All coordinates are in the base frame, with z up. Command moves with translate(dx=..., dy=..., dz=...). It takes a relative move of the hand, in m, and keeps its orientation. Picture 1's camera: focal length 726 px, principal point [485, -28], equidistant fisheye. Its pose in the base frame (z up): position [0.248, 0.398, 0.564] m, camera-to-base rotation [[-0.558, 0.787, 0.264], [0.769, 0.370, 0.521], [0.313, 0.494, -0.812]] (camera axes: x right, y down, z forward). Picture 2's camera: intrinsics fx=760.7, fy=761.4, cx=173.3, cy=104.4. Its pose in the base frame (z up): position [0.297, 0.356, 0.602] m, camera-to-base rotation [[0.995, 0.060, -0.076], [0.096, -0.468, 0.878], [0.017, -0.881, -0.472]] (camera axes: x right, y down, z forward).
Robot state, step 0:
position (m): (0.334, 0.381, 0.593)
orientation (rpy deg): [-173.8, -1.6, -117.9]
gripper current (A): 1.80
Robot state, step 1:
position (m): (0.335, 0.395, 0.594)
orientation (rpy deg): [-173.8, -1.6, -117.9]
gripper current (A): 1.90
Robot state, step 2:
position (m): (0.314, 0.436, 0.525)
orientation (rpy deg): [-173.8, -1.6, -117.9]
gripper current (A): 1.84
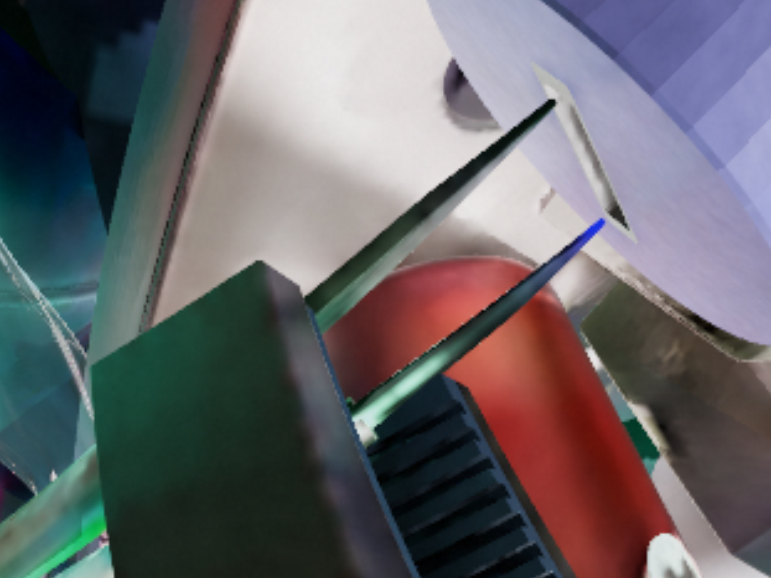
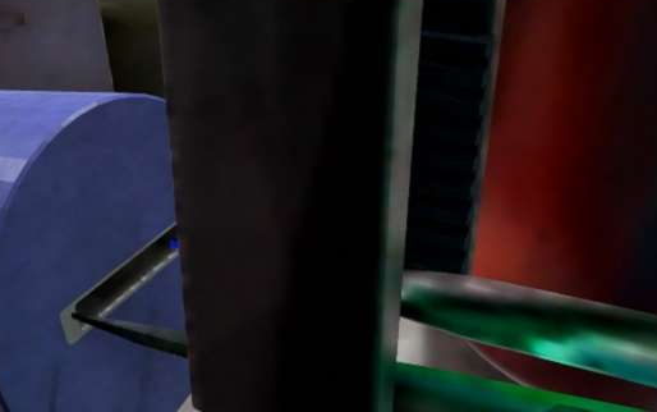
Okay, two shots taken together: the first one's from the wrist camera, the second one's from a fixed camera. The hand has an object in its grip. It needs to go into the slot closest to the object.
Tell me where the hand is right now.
(0.314, 0.436, 0.525)
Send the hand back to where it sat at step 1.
translate(dx=0.021, dy=-0.041, dz=0.069)
